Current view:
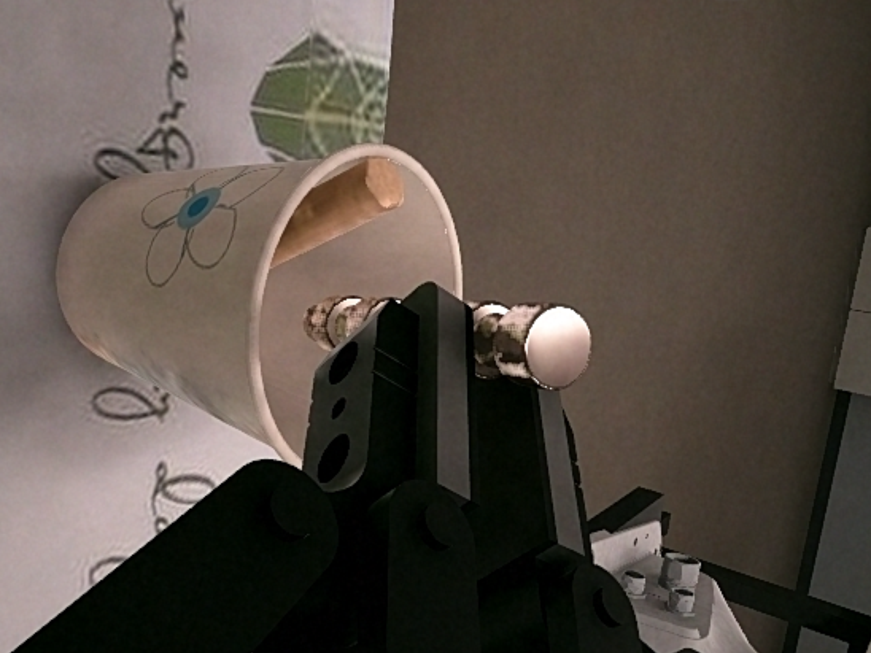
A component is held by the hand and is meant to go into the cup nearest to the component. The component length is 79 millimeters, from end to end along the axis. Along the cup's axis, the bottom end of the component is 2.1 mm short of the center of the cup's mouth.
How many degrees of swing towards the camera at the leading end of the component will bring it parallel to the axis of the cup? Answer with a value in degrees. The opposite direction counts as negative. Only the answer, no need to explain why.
+27
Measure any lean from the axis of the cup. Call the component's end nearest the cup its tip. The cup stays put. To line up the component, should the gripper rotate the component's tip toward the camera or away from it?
Rotate the tip 27° toward the camera.
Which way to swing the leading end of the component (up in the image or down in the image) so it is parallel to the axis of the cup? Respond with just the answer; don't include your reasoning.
Up
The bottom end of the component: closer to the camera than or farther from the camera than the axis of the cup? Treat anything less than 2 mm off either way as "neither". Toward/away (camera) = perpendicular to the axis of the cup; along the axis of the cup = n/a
Closer
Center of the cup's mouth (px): [370, 324]
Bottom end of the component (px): [320, 322]
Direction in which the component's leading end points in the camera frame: [-0.55, -0.08, 0.83]
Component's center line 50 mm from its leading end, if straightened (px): [532, 376]
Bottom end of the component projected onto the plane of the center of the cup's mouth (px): [312, 320]
